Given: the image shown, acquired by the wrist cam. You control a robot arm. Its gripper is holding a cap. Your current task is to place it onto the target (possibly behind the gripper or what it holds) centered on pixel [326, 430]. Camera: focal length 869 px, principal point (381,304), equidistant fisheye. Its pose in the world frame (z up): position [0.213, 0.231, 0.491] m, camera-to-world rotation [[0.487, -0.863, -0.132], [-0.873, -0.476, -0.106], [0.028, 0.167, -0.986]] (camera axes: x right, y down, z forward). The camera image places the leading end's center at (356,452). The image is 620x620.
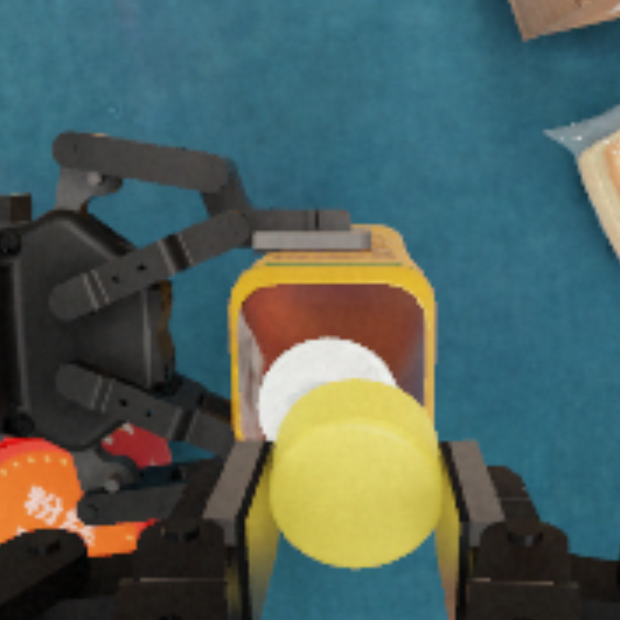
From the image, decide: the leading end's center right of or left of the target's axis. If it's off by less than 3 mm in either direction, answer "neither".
Right
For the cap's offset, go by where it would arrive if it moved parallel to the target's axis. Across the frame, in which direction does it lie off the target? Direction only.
right
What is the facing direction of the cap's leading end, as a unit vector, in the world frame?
[0.14, 0.08, -0.99]
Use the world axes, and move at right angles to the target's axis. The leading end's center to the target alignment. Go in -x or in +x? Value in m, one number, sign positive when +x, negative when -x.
-0.0050
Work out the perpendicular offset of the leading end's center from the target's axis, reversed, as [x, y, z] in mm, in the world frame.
[-5.0, 4.4, 0.0]
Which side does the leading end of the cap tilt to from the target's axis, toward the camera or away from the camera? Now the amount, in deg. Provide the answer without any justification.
Toward, 9°
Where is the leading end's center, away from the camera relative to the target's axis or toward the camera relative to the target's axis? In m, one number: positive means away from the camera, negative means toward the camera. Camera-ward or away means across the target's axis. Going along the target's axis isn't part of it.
-0.0027
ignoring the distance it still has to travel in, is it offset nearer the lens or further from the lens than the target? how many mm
nearer the lens, 2.7 mm
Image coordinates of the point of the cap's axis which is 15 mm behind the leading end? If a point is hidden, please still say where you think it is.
(356,493)
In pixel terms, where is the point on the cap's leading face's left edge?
(274,448)
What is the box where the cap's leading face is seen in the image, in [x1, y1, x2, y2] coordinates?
[275, 378, 437, 520]
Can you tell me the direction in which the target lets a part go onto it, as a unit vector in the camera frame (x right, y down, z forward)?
[-0.03, -0.17, 0.99]
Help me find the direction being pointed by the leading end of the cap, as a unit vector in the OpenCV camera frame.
[-0.03, -0.32, 0.95]
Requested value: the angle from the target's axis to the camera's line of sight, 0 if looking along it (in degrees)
18°
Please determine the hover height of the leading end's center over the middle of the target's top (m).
0.0205 m
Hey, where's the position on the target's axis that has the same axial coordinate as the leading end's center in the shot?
(323,464)
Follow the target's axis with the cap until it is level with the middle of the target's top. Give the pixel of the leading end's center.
(356,420)
